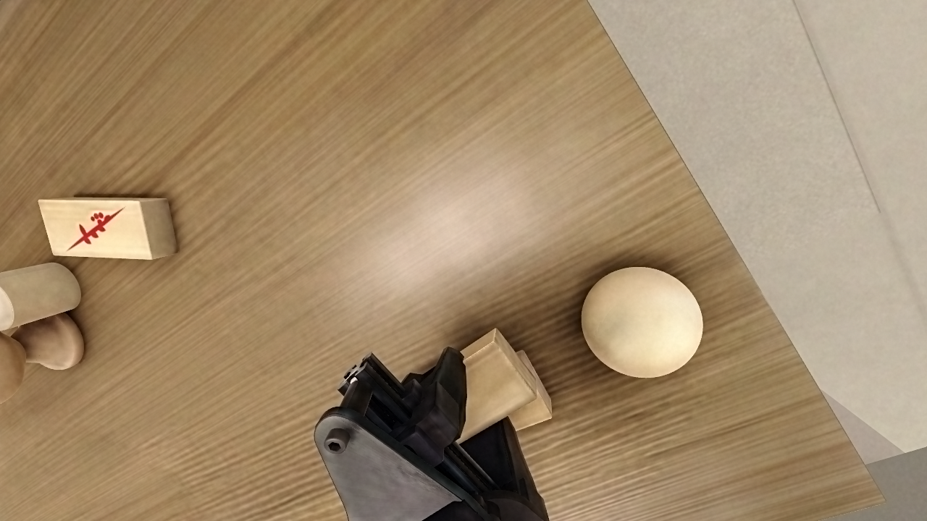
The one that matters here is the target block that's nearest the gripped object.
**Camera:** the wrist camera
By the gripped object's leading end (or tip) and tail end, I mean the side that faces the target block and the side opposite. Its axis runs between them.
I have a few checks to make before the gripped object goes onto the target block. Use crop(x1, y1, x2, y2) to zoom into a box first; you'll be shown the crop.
crop(160, 71, 610, 521)
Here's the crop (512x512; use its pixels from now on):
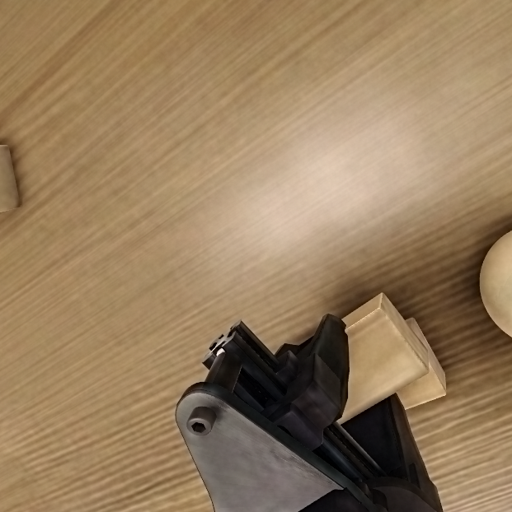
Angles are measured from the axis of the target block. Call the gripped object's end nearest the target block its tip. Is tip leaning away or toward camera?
away
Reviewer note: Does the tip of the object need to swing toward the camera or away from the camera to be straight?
The tip needs to swing 2.3° toward the camera.
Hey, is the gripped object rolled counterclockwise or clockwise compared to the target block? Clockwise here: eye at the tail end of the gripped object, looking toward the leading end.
Counterclockwise
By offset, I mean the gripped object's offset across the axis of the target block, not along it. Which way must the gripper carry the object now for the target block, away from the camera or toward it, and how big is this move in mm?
Away from the camera, 22.8 mm.
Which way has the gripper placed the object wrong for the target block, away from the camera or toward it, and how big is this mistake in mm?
Toward the camera, 22.8 mm.
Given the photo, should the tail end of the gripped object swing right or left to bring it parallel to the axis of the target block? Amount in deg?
Left, 0.8°
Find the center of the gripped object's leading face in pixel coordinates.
(344, 360)
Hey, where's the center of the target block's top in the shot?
(331, 402)
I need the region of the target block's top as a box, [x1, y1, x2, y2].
[227, 331, 448, 462]
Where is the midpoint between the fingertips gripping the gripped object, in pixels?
(344, 369)
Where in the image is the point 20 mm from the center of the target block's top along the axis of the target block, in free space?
(320, 438)
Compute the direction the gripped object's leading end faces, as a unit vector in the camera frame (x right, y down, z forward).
[0.15, -0.21, 0.97]
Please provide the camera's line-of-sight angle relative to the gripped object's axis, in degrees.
32.3°
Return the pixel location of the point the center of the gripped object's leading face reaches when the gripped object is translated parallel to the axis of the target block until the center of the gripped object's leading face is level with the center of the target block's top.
(345, 357)
